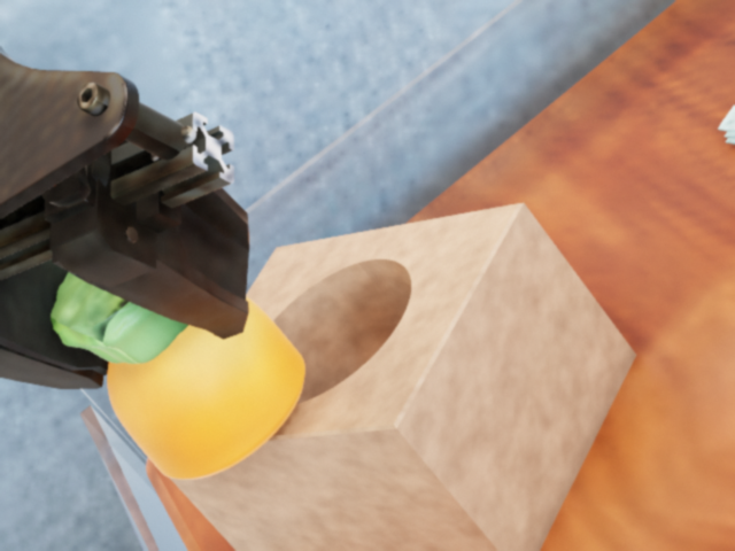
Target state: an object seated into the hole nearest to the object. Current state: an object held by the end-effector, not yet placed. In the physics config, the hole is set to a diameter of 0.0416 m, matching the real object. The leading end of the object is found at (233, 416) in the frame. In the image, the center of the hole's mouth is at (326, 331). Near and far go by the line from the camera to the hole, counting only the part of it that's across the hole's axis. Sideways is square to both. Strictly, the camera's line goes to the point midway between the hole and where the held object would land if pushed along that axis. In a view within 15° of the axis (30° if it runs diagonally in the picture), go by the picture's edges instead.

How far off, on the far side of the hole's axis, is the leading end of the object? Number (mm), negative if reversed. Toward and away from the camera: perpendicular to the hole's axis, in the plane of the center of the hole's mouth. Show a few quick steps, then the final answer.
Lower end at (233, 416), hole at (326, 331)
Gap along the axis ≈ 0.8 mm
Pushed straight in, it lands at (236, 419)
Its miss has a component of 8.0 px towards the camera
Scale that way ≈ 2.28 px/mm
Offset = 8.0 / 2.28 = 3.5 mm
So: -3.5

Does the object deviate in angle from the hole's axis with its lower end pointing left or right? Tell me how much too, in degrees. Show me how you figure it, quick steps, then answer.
Lower end at (233, 416)
20 mm back along its center line: (176, 348)
If it were straight, that would be at (175, 349)
The difference has a component of 2.5 px right
At about 5.05 px/mm, that's 2.5 / 5.05 = 0.5 mm
Its upper end leans asin(0.5 / 20) = 1° that way, so its lower end points left
So: left, 1°

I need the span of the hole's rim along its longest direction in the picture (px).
203 px

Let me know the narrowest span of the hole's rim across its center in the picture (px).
94 px

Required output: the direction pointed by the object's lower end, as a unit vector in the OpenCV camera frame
[0.54, 0.71, 0.45]

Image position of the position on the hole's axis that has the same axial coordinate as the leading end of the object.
(324, 329)

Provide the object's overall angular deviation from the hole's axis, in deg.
1°
